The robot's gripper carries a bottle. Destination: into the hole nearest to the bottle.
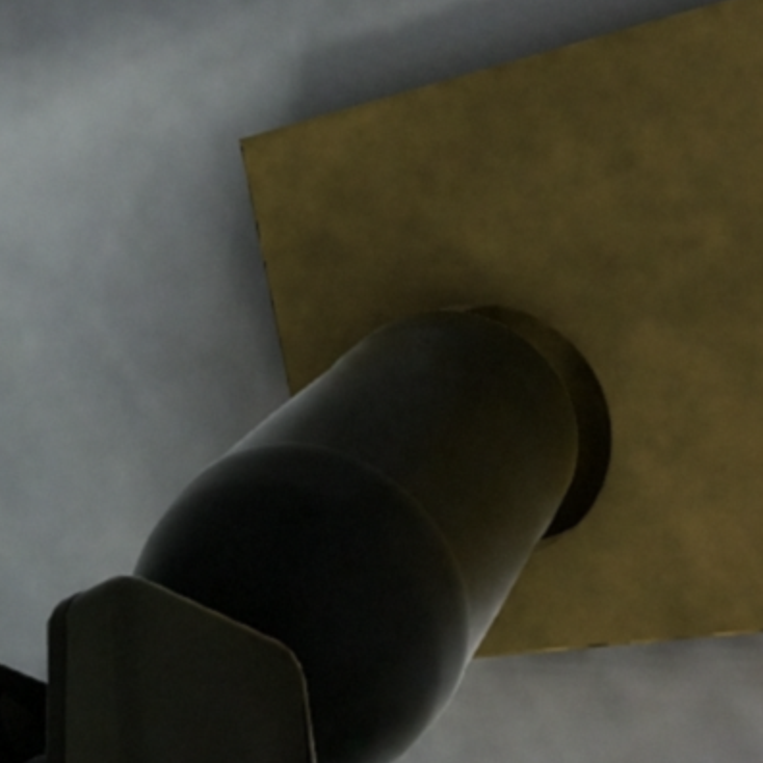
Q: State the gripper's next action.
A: Swing the bottle's rear end 13.9° up in the image, pivoting on its leading end. Move the bottle 1.2 mm right and 1.4 mm down in the image. Then push it straight in.

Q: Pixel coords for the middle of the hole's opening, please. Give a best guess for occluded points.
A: (478, 431)

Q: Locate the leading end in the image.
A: (454, 425)

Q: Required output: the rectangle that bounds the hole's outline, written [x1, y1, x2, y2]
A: [356, 304, 611, 559]

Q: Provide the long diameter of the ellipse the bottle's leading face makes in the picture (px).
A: 249

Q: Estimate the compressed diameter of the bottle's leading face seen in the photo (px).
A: 220

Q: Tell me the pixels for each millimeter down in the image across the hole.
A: 7.3

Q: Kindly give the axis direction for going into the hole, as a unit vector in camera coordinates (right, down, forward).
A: [0.49, 0.00, 0.87]

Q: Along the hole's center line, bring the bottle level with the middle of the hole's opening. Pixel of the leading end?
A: (470, 420)
